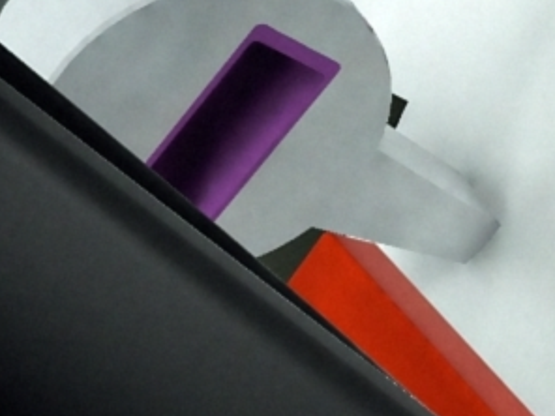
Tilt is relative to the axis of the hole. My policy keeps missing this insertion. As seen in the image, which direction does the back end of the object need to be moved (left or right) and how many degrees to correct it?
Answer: Left, 7 degrees

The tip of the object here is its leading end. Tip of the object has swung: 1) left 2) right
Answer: 1

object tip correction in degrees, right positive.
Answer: 7

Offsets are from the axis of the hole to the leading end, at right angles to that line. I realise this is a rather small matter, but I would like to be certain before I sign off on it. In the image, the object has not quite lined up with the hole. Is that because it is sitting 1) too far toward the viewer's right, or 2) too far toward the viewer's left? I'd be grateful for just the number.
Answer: 2

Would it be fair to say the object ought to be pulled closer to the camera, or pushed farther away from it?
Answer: pulled

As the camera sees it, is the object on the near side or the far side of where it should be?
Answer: the far side

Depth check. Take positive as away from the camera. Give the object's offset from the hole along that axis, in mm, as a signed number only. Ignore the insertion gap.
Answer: +3.7

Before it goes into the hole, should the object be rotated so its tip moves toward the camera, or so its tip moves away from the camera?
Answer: It should be rotated so its tip moves away from the camera.
